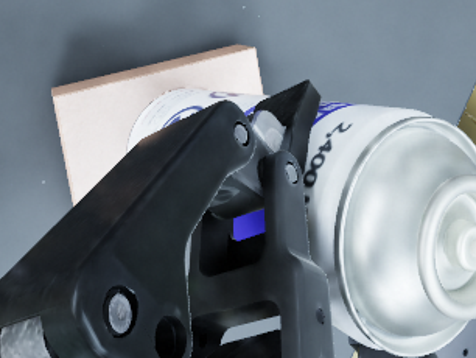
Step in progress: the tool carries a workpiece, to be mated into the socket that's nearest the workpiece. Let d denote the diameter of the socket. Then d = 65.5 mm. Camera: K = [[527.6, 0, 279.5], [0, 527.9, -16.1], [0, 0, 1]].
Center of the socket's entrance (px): (186, 143)
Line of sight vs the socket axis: 21°

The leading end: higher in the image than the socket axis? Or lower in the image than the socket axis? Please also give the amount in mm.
Higher, 5.9 mm

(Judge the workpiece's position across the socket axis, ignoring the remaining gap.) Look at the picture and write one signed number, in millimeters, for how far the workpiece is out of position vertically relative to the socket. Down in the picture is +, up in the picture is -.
-5.9 mm
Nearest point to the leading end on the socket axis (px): (201, 156)
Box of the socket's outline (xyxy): [128, 86, 239, 200]
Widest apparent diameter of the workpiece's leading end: 119 px
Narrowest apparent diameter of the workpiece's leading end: 103 px
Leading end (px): (181, 147)
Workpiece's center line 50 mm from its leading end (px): (224, 161)
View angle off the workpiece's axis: 23°
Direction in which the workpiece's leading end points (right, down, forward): [-0.53, 0.13, 0.84]

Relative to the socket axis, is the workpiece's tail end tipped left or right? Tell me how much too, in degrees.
Right, 7°

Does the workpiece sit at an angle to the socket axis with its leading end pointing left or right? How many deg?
Left, 7°

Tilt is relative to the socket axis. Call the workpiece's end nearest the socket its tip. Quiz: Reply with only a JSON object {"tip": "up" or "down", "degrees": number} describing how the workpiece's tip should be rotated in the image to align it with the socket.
{"tip": "up", "degrees": 5}

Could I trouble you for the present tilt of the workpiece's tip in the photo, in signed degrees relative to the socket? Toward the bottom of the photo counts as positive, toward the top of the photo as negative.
+5°
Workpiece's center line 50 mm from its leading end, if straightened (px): (211, 174)
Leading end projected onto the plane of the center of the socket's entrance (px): (168, 134)

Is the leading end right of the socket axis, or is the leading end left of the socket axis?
Left

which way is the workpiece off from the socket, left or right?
left
